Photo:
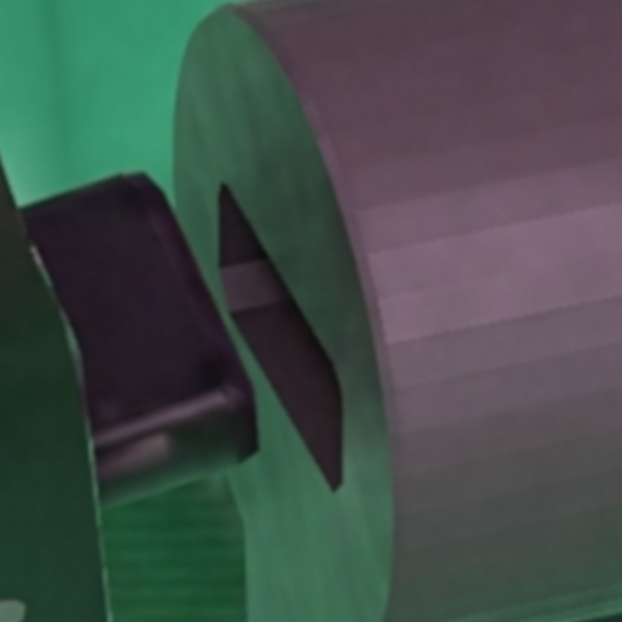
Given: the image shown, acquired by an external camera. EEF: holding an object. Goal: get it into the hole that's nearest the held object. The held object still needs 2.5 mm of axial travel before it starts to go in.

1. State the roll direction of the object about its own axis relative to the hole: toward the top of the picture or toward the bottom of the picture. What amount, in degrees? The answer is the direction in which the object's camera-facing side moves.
13° down

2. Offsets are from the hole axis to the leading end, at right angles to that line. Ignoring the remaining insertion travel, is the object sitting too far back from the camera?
Yes.

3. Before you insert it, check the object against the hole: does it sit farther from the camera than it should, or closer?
Farther

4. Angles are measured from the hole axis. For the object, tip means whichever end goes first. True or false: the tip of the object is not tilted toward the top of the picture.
False

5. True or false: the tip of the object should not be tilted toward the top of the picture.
True

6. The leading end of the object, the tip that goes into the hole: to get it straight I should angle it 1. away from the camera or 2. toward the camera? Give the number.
1

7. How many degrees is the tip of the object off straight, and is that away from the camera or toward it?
5°, toward the camera
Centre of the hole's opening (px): (279, 338)
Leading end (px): (213, 308)
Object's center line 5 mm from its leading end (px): (133, 334)
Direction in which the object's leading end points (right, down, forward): [0.94, -0.30, 0.17]
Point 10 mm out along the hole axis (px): (116, 372)
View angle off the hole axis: 75°
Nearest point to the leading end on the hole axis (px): (239, 346)
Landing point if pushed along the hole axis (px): (254, 300)
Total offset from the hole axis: 4.5 mm
